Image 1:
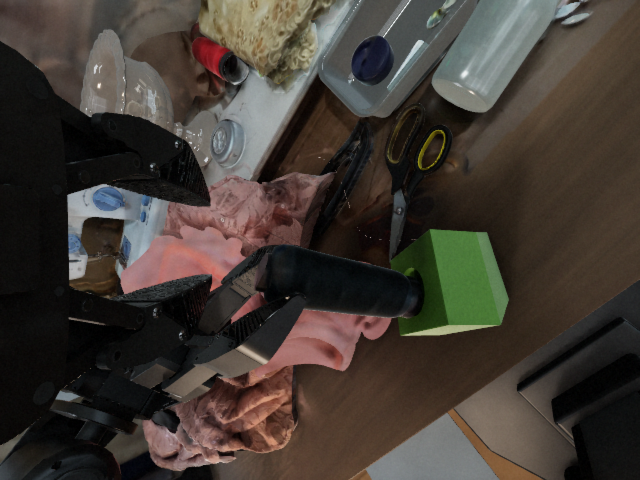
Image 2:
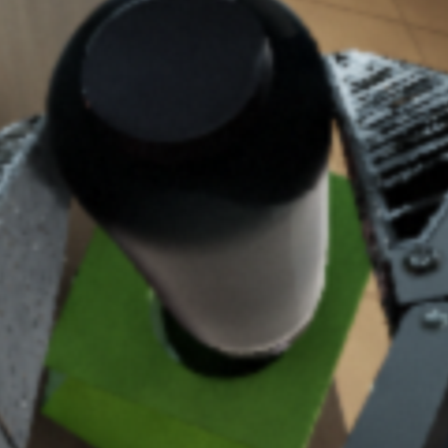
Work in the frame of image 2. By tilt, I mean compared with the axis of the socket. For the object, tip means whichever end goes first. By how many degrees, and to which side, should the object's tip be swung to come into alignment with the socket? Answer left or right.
3 degrees, left
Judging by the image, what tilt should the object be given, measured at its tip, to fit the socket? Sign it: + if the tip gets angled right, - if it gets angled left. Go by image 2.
-3°
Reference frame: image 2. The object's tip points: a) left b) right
b
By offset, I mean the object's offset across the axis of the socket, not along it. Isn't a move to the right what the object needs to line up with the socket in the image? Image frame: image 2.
No
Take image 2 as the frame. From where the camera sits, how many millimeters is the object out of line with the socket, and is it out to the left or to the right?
7 mm, to the right
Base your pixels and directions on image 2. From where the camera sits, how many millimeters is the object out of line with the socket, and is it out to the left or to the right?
7 mm, to the right
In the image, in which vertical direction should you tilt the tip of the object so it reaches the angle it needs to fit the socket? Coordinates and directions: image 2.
Up
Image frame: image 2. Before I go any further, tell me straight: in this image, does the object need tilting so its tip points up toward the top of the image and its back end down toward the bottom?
Yes
